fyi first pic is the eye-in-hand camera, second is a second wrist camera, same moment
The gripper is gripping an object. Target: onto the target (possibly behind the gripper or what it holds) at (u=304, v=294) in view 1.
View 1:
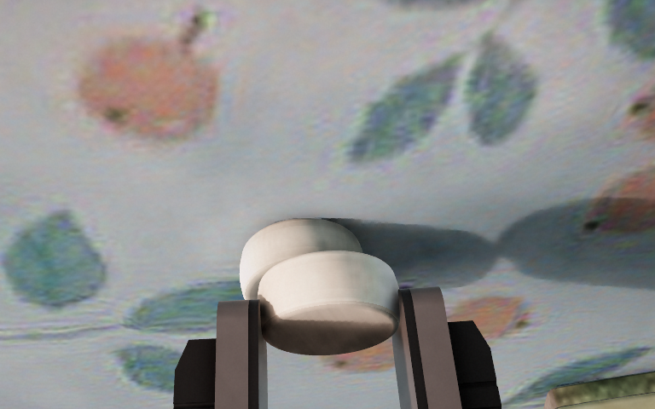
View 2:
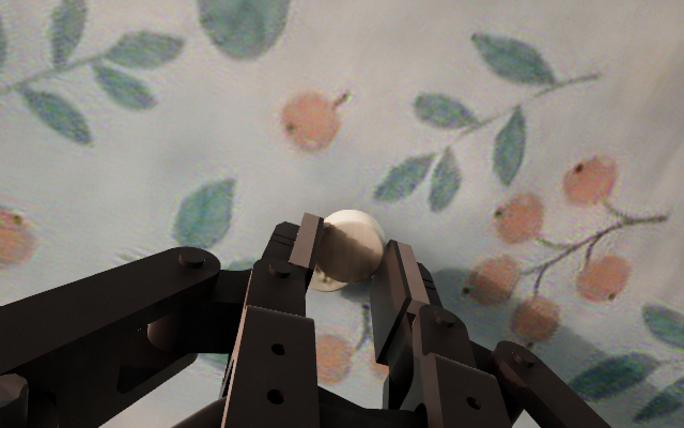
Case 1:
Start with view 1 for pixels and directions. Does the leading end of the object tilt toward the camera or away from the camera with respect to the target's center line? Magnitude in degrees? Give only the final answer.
toward, 7°

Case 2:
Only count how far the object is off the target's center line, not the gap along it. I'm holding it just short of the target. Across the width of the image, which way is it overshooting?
To the right.

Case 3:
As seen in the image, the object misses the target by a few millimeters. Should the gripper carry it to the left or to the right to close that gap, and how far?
To the left, 4 mm

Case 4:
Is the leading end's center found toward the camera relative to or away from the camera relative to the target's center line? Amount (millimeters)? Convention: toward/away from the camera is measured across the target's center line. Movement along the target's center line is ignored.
toward, 13 mm
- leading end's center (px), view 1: (326, 279)
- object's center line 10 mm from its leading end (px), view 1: (331, 332)
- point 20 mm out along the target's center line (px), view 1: (312, 390)
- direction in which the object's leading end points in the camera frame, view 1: [-0.07, -0.86, 0.51]
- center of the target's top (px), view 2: (327, 264)
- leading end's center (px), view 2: (349, 240)
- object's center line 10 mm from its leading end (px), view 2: (349, 253)
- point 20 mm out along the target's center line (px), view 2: (327, 287)
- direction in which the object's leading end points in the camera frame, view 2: [0.01, -0.37, 0.93]
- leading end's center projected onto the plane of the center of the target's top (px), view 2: (349, 235)
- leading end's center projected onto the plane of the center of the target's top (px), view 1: (324, 254)

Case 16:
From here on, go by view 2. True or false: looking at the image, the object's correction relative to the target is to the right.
False

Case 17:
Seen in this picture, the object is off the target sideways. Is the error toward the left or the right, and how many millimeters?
Toward the right, 9 mm
